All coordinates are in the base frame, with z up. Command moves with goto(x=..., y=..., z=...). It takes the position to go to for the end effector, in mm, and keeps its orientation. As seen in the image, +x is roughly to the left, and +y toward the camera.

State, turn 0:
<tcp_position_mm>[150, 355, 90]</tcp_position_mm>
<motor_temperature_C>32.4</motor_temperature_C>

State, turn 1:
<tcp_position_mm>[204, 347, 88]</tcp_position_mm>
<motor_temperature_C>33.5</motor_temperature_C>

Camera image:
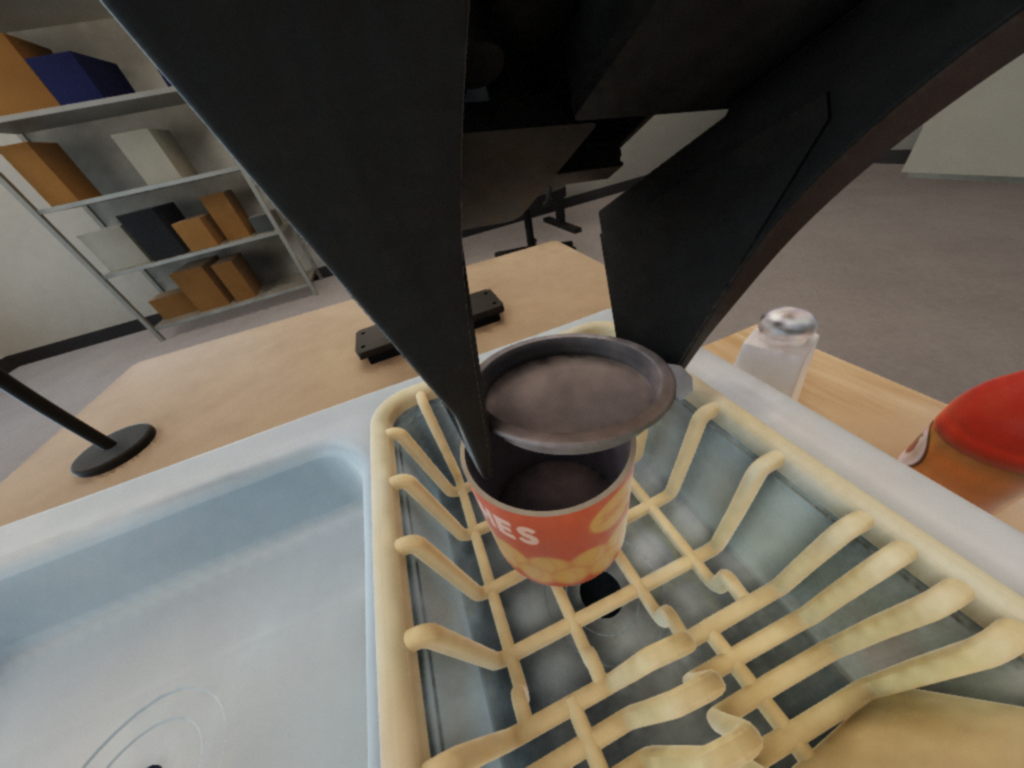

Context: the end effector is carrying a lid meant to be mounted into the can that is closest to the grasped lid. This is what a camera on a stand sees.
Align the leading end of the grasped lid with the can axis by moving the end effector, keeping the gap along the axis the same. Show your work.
Now at [204, 347, 88]
Move by [9, 5, 0]
x: 204 + 9 = 213
y: 347 + 5 = 352
z: 88 + 0 = 88
Final answer: goto(x=213, y=352, z=88)
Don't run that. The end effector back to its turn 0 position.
goto(x=150, y=355, z=90)
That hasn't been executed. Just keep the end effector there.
goto(x=204, y=347, z=88)
